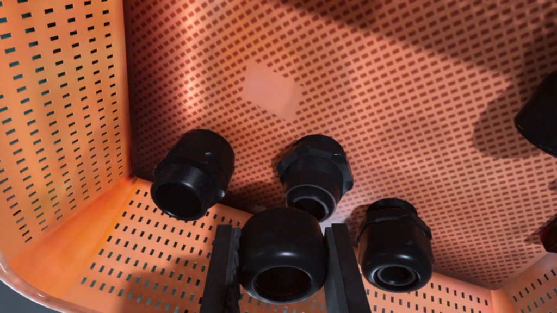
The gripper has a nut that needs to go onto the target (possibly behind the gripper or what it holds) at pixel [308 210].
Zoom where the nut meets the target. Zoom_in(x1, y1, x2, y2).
zoom_in(210, 160, 360, 310)
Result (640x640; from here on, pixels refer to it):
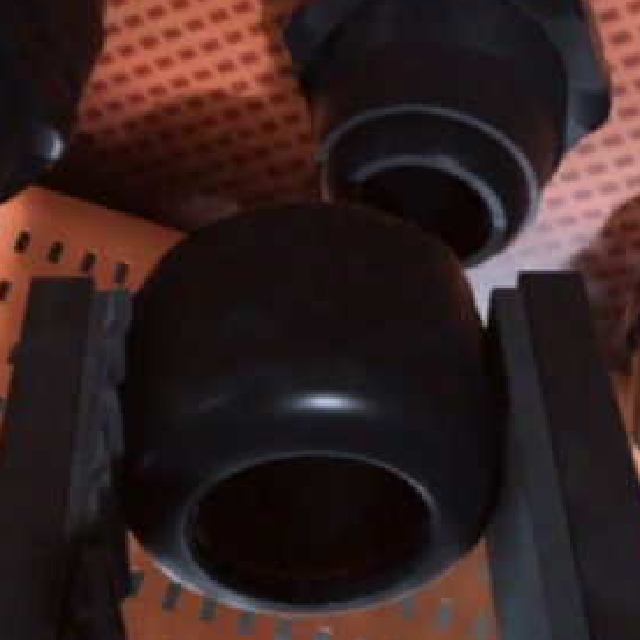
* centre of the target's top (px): (420, 217)
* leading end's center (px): (304, 321)
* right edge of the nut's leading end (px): (472, 331)
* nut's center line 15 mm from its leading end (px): (308, 433)
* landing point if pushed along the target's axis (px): (329, 217)
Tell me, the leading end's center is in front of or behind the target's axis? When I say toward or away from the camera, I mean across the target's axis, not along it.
behind
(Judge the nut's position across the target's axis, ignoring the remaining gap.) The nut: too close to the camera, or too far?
Too far
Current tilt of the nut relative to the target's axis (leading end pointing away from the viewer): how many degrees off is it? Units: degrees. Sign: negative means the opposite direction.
4
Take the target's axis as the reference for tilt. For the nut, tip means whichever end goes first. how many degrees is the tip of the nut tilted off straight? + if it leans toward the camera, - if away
-4°
